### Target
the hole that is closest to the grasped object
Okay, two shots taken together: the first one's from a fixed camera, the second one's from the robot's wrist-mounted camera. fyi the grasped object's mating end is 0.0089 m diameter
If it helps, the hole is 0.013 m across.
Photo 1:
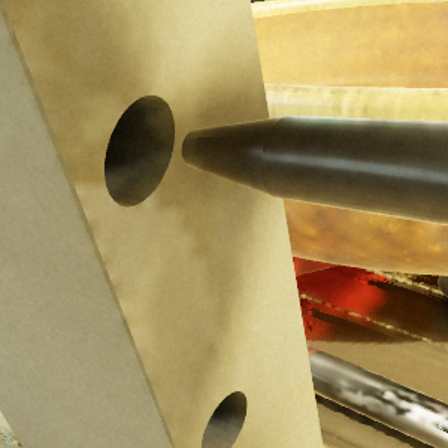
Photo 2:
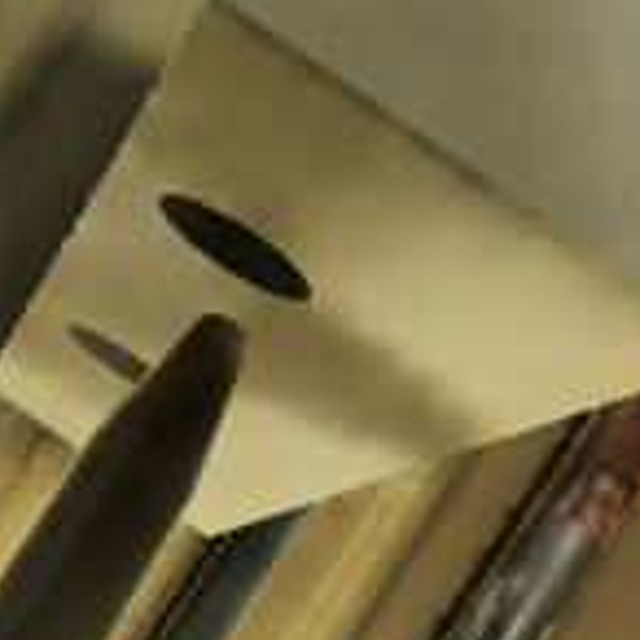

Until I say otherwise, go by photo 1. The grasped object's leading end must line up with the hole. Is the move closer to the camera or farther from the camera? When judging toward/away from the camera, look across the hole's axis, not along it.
closer
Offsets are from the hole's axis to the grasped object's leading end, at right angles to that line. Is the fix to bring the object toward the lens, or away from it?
Toward the lens, 2.0 mm.
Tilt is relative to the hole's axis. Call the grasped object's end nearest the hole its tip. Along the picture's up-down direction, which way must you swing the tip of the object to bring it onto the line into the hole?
Upward
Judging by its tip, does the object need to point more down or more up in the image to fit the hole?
up
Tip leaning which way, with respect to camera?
Away from the camera.
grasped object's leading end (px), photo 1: [191, 147]
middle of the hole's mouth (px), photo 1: [140, 152]
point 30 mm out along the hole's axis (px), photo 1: [393, 221]
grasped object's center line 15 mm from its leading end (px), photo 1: [309, 159]
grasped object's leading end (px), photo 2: [227, 327]
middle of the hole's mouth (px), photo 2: [234, 248]
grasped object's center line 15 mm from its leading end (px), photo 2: [121, 498]
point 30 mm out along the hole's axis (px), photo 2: [4, 598]
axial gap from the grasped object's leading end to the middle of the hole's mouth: 5.1 mm
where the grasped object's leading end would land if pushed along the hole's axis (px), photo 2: [264, 270]
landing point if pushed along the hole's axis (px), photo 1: [154, 138]
